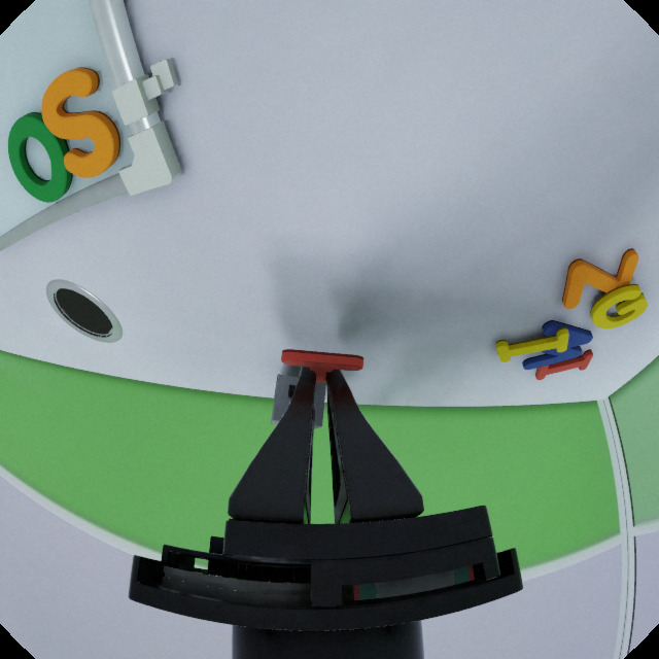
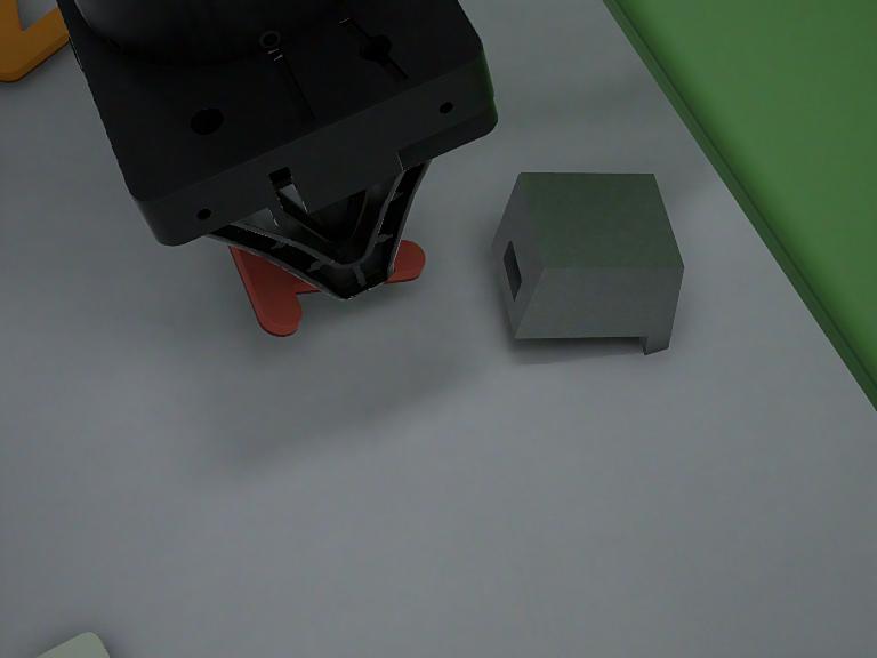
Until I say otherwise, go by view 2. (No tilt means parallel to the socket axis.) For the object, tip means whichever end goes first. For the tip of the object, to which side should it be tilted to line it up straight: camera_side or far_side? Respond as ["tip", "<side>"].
["tip", "camera_side"]
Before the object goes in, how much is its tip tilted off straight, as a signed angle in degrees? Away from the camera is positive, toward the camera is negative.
+9°
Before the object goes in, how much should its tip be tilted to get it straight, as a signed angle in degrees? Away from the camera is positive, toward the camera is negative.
-9°
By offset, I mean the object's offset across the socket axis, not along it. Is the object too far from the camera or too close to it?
Too far from the camera, by 8.5 mm.
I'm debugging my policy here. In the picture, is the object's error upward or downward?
Upward
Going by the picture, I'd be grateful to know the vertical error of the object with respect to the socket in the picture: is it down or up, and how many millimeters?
Up, 3.0 mm
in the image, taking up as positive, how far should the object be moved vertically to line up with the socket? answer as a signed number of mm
-3.0 mm
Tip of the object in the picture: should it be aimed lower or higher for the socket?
lower
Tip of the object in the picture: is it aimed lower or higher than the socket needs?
higher
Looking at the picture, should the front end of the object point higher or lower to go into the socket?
lower
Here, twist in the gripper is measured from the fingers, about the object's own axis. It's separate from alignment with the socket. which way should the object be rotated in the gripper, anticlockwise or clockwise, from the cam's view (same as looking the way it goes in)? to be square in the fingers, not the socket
anticlockwise
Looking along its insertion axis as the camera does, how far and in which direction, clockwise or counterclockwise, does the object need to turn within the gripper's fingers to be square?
It needs to turn 5° counterclockwise in the fingers.
